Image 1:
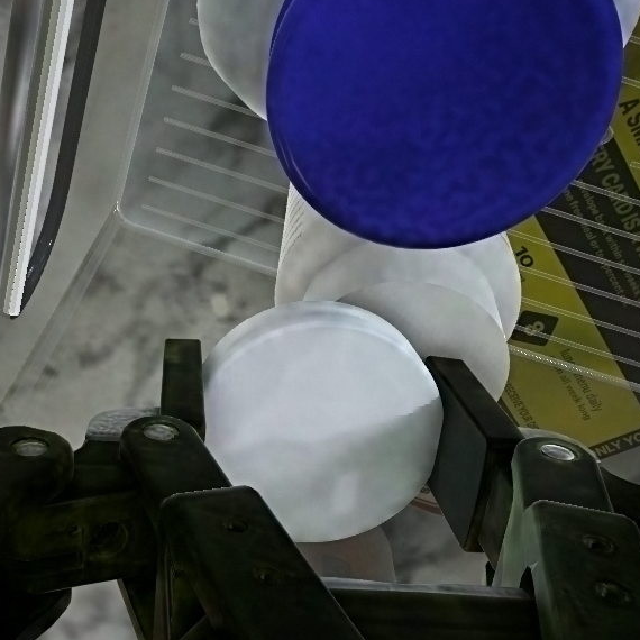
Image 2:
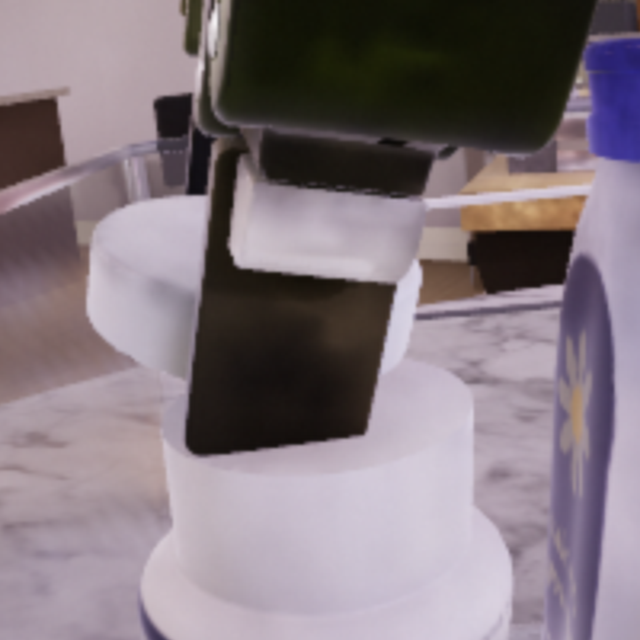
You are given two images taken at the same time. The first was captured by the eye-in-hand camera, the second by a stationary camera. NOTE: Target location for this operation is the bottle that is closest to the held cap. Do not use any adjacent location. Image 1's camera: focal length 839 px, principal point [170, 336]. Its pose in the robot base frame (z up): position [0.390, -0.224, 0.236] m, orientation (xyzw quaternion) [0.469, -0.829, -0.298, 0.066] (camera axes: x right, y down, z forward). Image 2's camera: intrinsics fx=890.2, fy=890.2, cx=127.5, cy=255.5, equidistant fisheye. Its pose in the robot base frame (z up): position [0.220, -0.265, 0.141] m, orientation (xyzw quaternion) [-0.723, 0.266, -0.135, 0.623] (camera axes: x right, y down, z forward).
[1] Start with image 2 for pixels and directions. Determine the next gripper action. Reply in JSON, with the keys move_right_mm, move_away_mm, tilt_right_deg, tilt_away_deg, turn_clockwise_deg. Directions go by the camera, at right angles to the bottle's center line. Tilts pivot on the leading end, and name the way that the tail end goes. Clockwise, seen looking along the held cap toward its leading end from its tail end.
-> {"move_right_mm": 8.2, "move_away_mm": -16.1, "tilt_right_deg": -13, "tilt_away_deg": 8, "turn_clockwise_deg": 0}
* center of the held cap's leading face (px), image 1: [308, 411]
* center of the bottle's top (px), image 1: [399, 370]
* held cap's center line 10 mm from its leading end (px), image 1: [316, 436]
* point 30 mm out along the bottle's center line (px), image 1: [409, 475]
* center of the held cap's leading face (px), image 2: [248, 316]
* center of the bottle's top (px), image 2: [316, 405]
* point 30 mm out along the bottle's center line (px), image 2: [295, 175]
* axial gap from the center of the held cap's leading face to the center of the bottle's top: 8.4 mm
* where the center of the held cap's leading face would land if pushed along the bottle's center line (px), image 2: [254, 371]
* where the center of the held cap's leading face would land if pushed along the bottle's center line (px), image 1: [309, 385]
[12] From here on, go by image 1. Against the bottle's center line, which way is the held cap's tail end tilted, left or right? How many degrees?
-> 11° right
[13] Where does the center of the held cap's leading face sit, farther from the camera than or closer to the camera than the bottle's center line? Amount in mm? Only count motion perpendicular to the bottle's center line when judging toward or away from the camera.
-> 3.6 mm farther
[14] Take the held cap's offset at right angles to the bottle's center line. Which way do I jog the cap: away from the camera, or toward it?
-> toward
